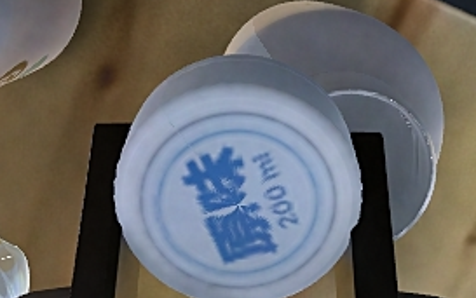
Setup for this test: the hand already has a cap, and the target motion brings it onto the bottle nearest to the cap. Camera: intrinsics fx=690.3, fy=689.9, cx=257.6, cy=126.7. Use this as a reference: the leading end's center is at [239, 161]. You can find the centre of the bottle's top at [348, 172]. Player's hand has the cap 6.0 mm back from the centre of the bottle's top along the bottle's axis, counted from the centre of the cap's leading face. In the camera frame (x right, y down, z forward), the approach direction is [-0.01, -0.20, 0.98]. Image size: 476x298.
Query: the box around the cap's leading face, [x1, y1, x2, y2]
[128, 53, 350, 258]
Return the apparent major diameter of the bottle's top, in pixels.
177 px
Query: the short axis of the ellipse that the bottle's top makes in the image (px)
168 px
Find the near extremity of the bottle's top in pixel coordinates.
[328, 87]
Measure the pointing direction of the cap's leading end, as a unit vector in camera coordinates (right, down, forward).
[-0.01, -0.35, 0.94]
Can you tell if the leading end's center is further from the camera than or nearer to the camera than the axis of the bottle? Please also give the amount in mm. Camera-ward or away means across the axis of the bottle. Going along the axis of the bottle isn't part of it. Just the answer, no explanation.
nearer, 8.8 mm
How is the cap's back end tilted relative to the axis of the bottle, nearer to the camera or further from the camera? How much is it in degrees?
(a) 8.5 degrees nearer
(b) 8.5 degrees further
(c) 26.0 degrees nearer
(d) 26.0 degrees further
b
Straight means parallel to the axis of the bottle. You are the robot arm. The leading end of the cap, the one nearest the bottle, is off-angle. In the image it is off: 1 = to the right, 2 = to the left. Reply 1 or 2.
1
